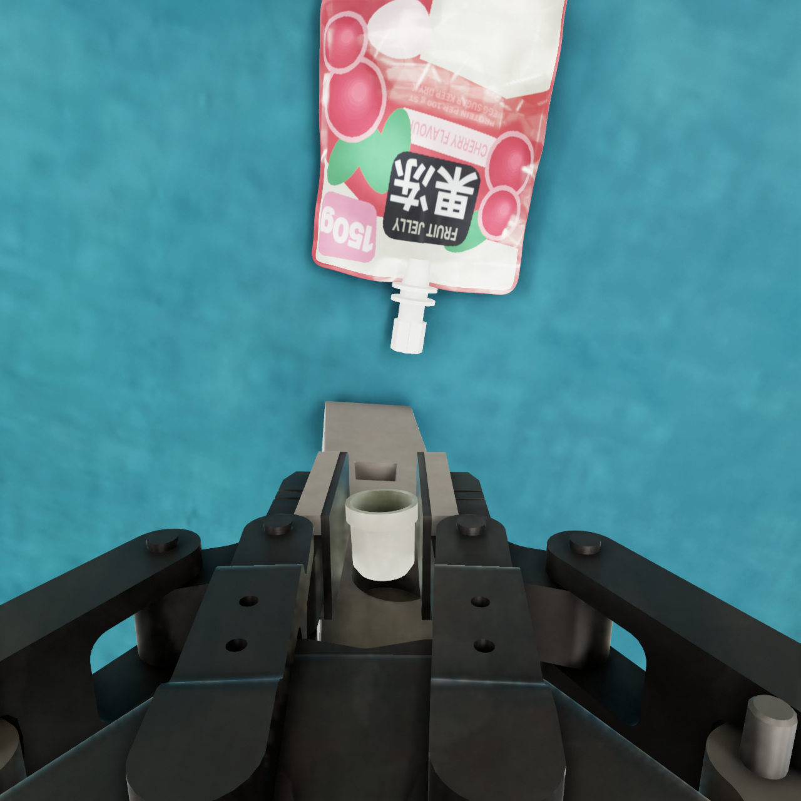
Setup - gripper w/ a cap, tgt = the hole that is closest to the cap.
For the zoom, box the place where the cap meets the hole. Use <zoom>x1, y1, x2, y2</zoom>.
<zoom>270, 460, 450, 640</zoom>
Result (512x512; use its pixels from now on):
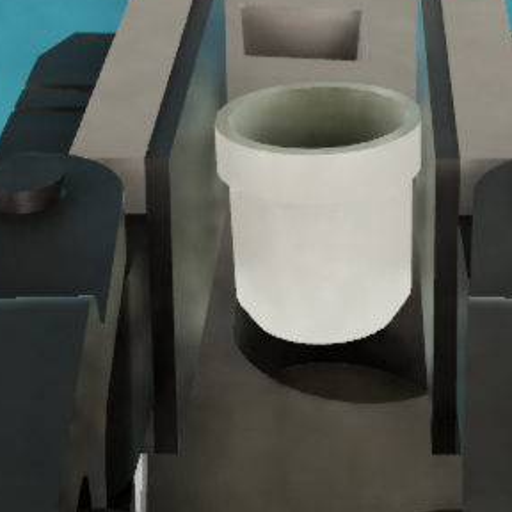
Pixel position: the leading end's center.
(324, 310)
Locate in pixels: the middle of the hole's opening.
(352, 330)
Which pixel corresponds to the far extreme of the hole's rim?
(358, 266)
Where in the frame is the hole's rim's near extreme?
(346, 402)
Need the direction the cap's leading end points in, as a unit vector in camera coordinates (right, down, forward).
[0.02, 0.98, 0.20]
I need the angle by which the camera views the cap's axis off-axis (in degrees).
64.4 degrees
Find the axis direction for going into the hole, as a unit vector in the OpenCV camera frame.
[-0.10, 0.95, 0.30]
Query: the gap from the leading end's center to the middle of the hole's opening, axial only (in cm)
0.40 cm
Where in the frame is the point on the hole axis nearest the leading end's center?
(357, 288)
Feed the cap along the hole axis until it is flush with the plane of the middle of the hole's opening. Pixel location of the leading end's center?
(319, 352)
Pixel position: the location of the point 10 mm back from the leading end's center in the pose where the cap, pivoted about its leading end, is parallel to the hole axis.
(335, 201)
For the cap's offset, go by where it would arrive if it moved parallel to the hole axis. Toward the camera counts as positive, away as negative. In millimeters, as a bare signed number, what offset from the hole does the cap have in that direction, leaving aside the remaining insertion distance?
3.9
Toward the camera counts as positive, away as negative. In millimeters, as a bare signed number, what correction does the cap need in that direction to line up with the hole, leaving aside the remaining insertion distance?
-3.9
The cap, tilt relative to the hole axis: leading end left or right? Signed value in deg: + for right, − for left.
6.8
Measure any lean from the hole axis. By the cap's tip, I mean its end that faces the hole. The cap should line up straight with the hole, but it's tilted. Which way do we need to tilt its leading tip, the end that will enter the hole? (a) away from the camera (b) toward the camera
a
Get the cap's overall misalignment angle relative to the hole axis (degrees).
8.9 degrees
